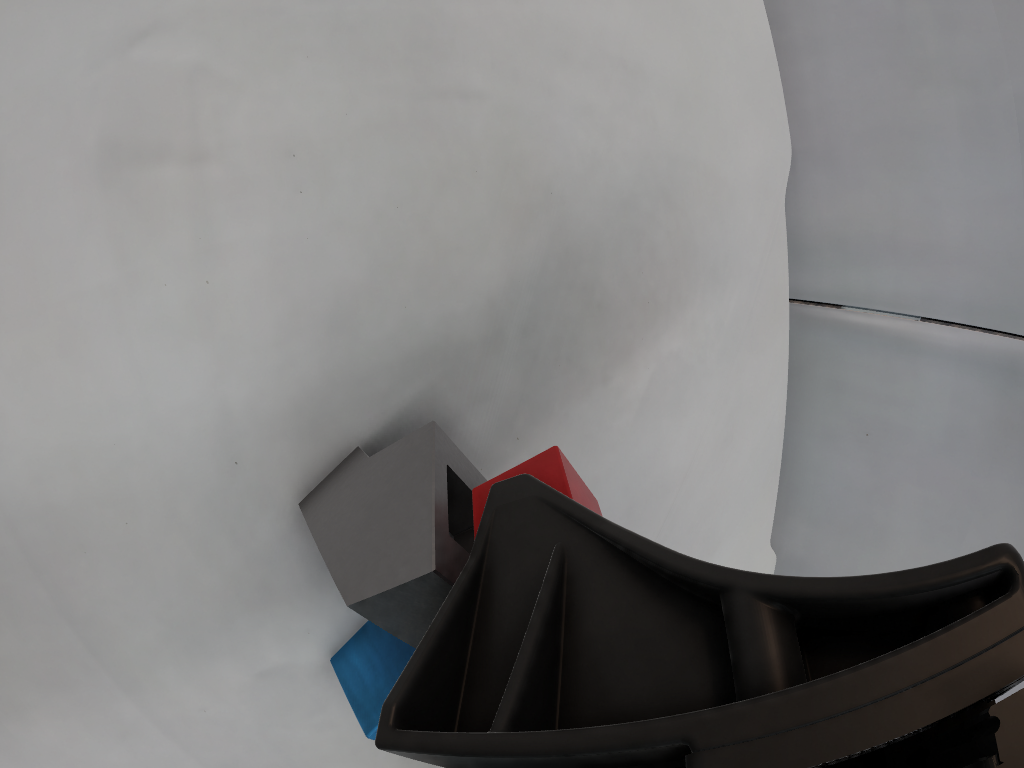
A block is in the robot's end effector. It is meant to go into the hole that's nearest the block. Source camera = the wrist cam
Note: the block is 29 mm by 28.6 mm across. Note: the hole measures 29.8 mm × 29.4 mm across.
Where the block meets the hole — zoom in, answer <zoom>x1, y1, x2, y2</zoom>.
<zoom>310, 400, 590, 680</zoom>
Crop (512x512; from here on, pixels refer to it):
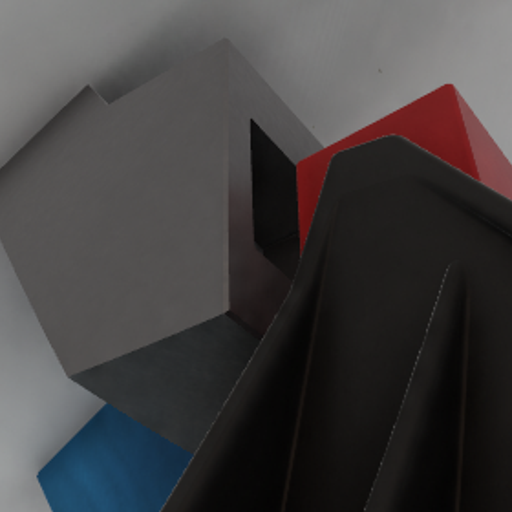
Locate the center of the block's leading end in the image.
[346, 272]
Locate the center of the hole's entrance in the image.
[302, 227]
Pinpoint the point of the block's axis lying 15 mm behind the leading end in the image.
[426, 234]
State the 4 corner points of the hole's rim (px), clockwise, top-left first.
[249, 116], [339, 211], [357, 338], [254, 248]
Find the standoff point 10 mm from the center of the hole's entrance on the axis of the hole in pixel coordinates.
[353, 202]
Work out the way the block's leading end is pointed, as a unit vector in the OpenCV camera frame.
[-0.85, 0.50, 0.19]
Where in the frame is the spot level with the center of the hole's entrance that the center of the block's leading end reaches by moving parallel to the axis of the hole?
[324, 282]
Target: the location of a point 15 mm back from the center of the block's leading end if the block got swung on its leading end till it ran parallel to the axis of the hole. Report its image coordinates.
[427, 234]
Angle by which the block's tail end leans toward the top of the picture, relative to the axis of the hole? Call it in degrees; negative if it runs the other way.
0
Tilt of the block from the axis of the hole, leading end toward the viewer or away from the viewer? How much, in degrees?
Away, 1 degree
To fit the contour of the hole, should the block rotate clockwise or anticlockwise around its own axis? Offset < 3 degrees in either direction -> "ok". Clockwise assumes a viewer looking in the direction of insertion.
ok
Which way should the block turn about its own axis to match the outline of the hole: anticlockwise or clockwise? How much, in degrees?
Anticlockwise, 2 degrees
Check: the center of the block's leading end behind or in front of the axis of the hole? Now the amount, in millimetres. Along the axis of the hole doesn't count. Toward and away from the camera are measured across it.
In front, 2.0 mm
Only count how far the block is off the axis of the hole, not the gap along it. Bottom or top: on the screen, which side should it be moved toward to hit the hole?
top
